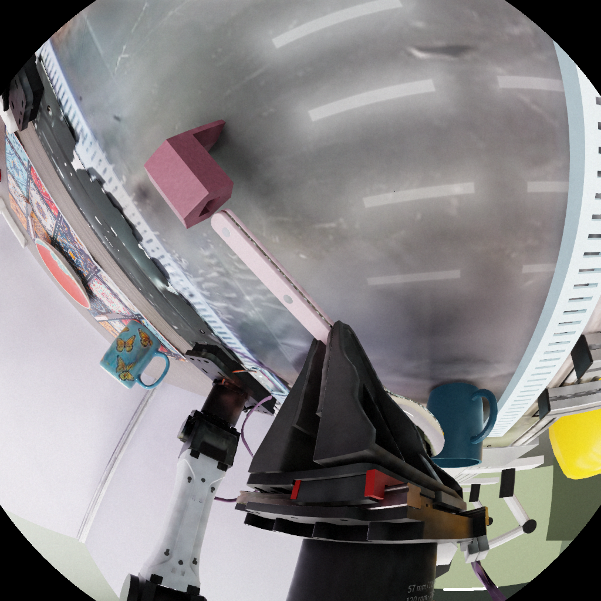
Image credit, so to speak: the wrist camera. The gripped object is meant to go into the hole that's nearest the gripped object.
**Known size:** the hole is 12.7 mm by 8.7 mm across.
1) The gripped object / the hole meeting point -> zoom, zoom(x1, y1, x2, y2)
zoom(170, 170, 270, 270)
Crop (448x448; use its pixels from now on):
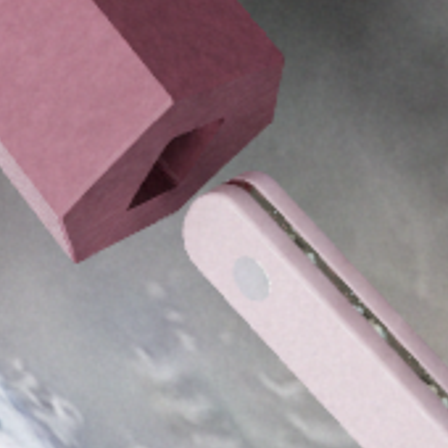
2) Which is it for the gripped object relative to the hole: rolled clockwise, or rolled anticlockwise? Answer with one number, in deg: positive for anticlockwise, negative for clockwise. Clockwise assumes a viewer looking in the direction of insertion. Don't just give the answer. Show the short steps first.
Across its leading end, its midline runs from (185, 208) to (232, 184)
Matched to the hole, that would run from (186, 207) to (232, 184)
So it's rolled about 1° anticlockwise
Final answer: 1
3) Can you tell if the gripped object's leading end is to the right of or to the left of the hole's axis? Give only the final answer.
right
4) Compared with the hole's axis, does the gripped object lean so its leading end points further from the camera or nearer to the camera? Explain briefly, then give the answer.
If it were straight, the gripped object would be seen about 75° from end-on
It's seen about 72° from end-on
Its back end leans 75 - 72 = 3° nearer to the camera, so its leading end points further from the camera
Final answer: further
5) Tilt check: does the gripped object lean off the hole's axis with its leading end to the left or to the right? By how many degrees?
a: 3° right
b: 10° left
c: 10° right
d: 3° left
d
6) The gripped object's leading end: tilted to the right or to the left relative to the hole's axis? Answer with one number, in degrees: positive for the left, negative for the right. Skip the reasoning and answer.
3
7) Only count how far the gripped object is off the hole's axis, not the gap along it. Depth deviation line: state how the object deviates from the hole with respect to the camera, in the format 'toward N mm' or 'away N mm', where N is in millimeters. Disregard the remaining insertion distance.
away 9.0 mm
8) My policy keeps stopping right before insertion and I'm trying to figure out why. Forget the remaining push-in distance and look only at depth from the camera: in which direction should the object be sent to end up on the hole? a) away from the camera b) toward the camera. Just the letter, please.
b
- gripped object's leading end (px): (209, 195)
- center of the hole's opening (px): (175, 163)
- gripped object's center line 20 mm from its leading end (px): (323, 320)
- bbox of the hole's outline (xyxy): [124, 114, 228, 212]
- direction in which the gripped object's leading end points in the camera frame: [-0.67, -0.73, -0.17]
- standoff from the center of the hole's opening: 2.8 mm
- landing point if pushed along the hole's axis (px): (194, 177)
